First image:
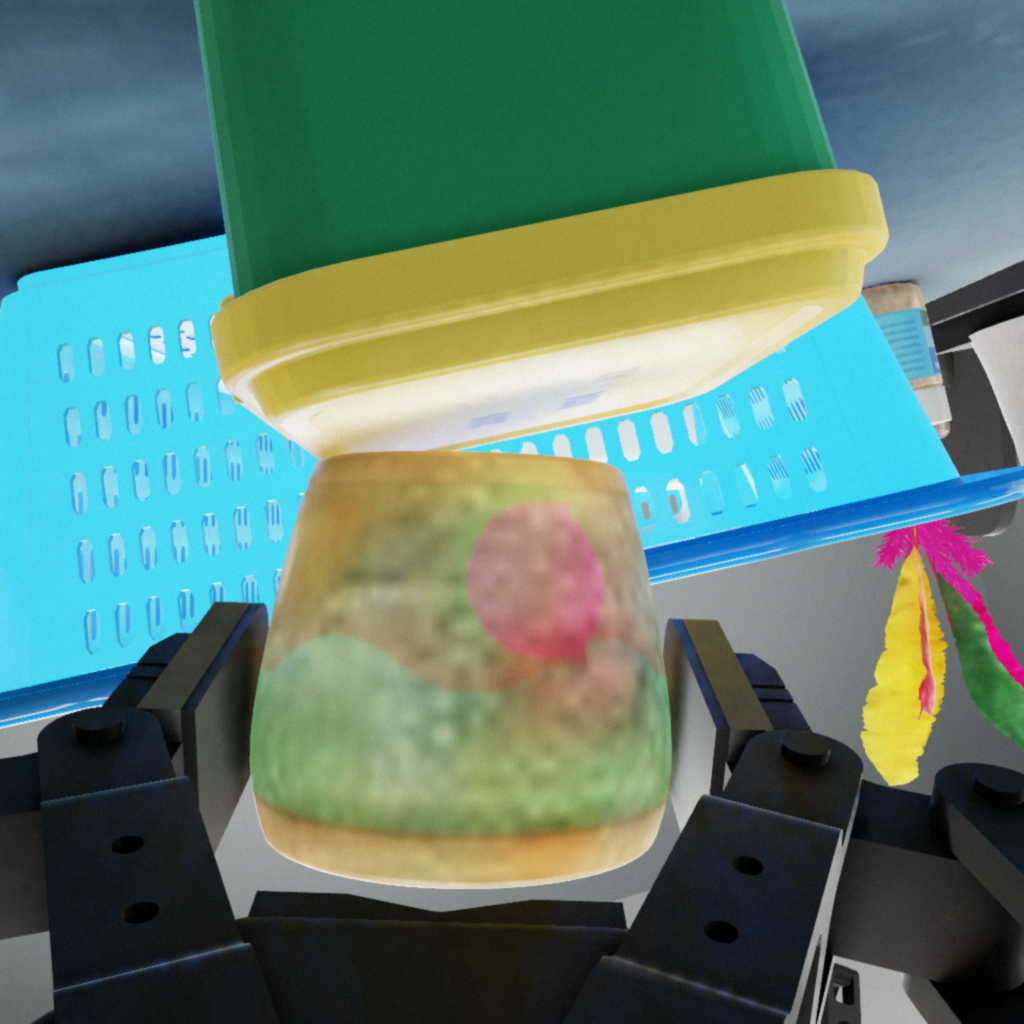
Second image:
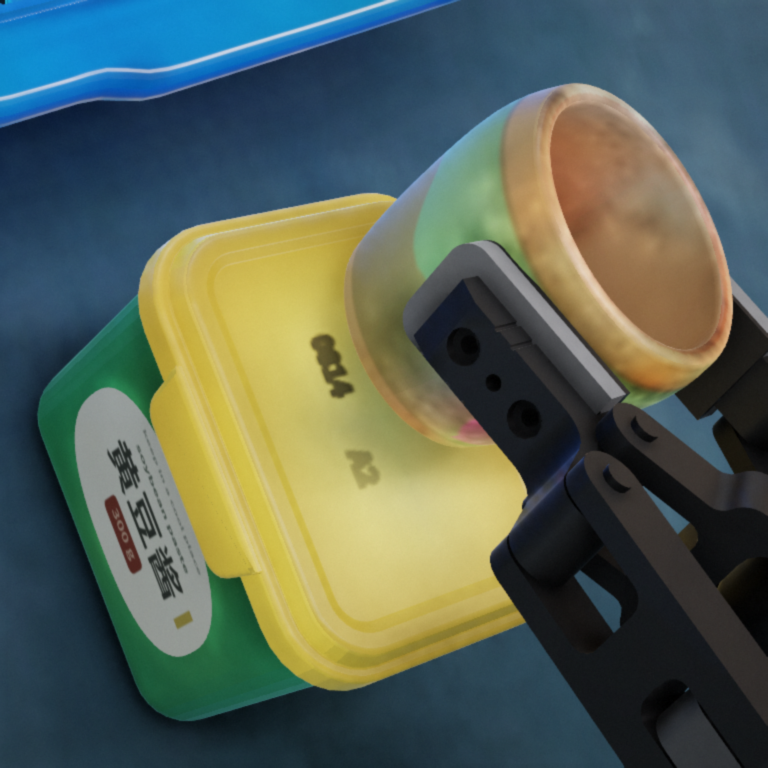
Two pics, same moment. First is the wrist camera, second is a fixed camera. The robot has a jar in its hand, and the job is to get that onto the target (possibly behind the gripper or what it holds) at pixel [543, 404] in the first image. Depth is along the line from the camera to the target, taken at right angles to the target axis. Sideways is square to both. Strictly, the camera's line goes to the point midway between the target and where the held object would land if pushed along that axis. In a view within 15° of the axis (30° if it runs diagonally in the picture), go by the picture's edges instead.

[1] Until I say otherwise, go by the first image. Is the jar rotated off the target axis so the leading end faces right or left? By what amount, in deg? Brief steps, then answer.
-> Leading end at (469, 464)
50 mm back along its center line: (461, 809)
If it were straight, that would be at (544, 800)
The difference has a component of 82.5 px left
At about 6.91 px/mm, that's 82.5 / 6.91 = 11.9 mm
Its back end leans asin(11.9 / 50) = 14° that way, so its leading end points right
So: 14° right

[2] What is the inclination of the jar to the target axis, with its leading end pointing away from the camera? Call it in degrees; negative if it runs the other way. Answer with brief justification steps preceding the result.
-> If it were straight, the jar would be seen about 86° from end-on
It's seen about 85° from end-on
Its back end leans 86 - 85 = 1° towards the camera, so its leading end points away from the camera
So: +1

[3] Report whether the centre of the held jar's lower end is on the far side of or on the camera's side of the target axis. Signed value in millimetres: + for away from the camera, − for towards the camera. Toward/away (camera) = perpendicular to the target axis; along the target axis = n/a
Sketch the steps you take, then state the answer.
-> The first image: leading end at (469, 464), target at (543, 404)
The second image: leading end at (421, 341), target at (385, 415)
Let g be the gap along the axis, d the offset away from the first image's camera, and s the offset to the right in the first image
s ≈ -12.0 mm
In the first image it looks 6.1 mm out along the axis: 0.99 g + 0.12 d = 6.1
In the second image it looks -8.7 mm across the axis (down is positive): -0.99 d - 0.11 s = -8.7
Solving: g = 4.9 mm, d = 10.1 mm
So: +10.1

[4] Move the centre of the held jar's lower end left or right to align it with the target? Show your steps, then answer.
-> Leading end at (469, 464), target at (543, 404)
Gap along the axis ≈ 5.0 mm
Pushed straight on, it lands at (462, 430)
Its miss has a component of 84.8 px left
Scale that way ≈ 7.07 px/mm
Offset = 84.8 / 7.07 = 12.0 mm
So: right
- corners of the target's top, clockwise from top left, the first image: (245, 414), (908, 276), (702, 399), (335, 477)
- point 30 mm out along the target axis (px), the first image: (591, 619)
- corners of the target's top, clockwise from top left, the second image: (164, 240), (428, 189), (590, 576), (335, 674)
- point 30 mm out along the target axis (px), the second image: (480, 359)
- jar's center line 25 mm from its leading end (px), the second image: (521, 287)
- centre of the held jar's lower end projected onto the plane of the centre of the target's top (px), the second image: (406, 350)
